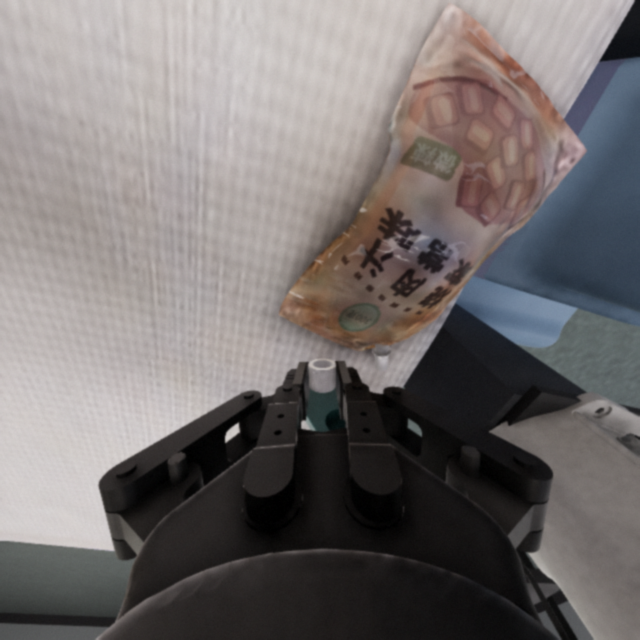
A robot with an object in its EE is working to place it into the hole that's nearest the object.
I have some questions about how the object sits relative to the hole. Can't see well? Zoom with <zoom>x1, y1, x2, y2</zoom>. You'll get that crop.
<zoom>250, 350, 370, 470</zoom>
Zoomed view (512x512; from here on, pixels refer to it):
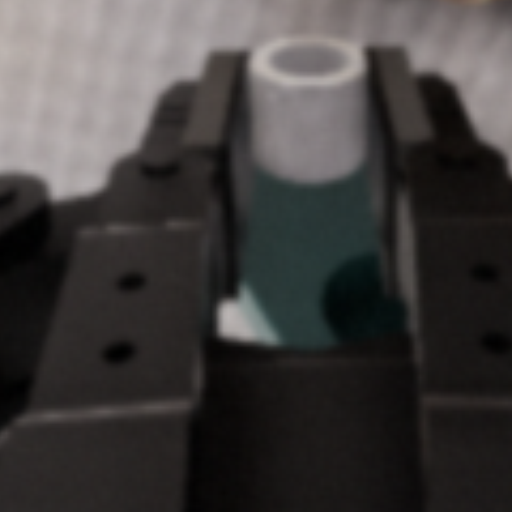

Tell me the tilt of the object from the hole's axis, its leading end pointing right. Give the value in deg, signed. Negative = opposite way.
-7.9

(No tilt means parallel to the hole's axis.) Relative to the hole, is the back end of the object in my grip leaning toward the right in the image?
Yes
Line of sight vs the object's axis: 61.1°
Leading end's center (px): (309, 154)
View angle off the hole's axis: 38.3°
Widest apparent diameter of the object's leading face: 115 px
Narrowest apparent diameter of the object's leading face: 58 px

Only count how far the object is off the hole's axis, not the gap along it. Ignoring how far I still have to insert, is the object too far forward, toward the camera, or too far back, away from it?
It's too far back.

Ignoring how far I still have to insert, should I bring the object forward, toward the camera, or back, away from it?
I should bring it forward.

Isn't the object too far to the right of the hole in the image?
No

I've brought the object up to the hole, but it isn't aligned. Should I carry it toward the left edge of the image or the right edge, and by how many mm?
The right edge, 7.9 mm

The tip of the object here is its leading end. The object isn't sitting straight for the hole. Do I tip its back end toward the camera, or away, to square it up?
Toward

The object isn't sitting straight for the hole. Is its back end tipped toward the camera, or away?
Away
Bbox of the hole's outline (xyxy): [321, 252, 435, 351]
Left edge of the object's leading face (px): (251, 155)
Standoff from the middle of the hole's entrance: 30.8 mm
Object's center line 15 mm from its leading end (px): (309, 68)
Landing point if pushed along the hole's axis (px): (330, 283)
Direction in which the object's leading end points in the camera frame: [0.00, 0.98, 0.21]
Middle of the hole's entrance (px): (377, 299)
